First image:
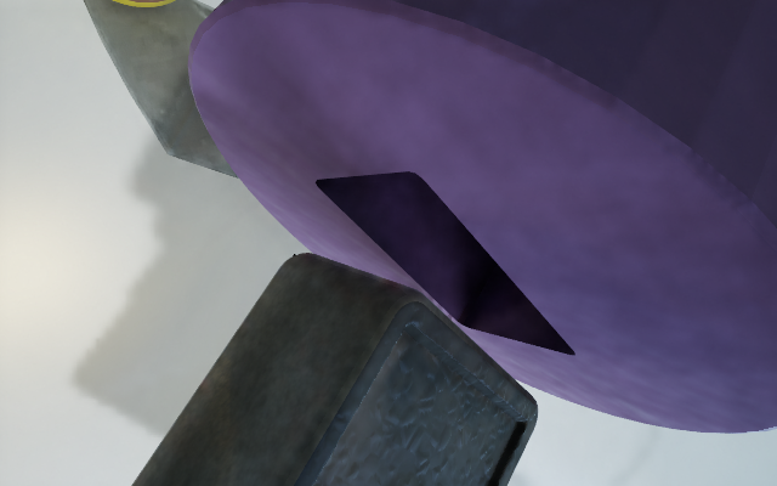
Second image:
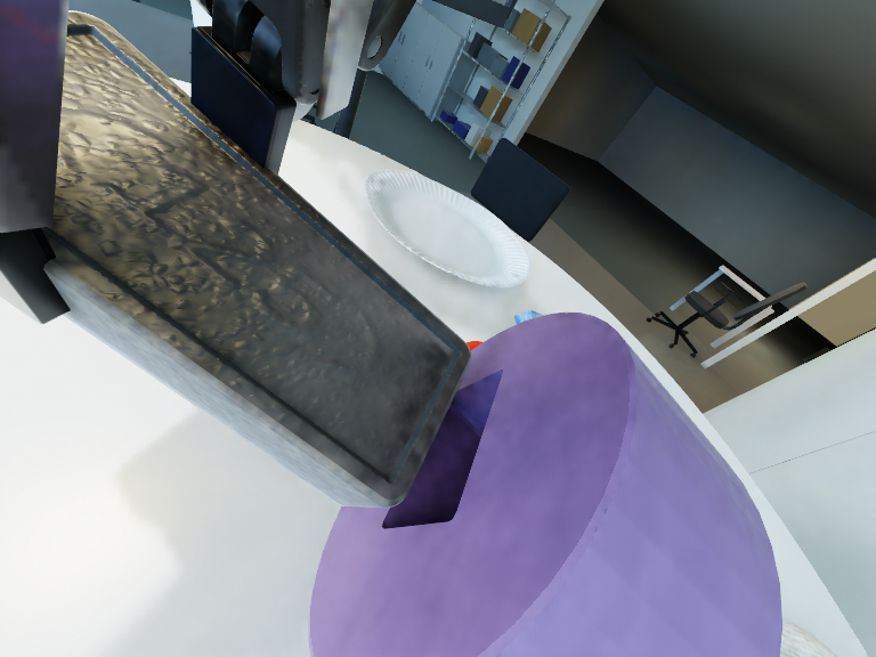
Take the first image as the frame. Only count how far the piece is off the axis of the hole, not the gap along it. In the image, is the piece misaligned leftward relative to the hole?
No

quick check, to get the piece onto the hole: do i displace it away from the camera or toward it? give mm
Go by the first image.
toward the camera, 2.5 mm

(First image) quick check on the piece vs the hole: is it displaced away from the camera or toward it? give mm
away from the camera, 2.5 mm

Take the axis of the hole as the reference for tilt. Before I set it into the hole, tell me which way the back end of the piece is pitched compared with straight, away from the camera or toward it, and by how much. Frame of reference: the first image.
Away from the camera by 4°
